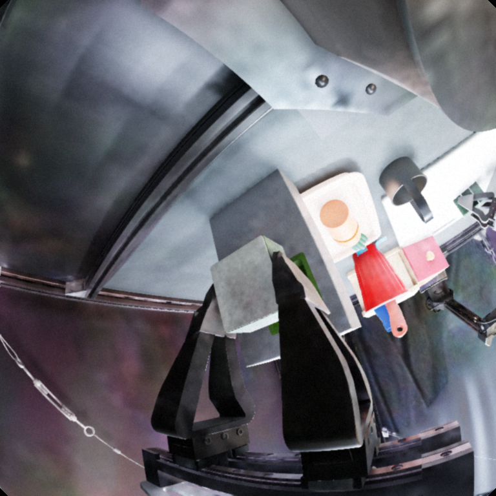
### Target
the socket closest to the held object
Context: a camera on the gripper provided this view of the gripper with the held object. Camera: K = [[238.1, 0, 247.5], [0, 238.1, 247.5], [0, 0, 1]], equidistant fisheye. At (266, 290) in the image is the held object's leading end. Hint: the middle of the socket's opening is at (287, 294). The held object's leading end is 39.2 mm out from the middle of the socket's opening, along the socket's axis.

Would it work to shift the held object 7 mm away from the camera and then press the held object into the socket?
Yes. It's already straight, so go ahead.

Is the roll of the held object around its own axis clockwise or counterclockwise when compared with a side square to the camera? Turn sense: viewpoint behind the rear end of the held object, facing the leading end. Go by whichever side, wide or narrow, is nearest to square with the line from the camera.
counterclockwise

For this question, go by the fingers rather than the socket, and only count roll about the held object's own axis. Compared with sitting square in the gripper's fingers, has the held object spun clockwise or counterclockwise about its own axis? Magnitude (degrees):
counterclockwise, 4°

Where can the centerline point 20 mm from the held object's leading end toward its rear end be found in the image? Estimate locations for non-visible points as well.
(244, 285)

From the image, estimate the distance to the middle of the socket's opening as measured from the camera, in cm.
16.8 cm

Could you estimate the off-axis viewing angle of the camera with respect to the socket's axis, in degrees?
27°

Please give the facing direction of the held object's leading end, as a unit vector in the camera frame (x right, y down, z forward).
[0.59, 0.26, 0.77]

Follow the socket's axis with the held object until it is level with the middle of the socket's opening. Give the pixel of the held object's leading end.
(296, 296)

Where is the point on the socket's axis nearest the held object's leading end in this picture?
(256, 287)

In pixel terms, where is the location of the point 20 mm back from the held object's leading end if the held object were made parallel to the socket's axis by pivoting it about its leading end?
(244, 285)

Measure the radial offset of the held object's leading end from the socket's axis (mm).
7 mm
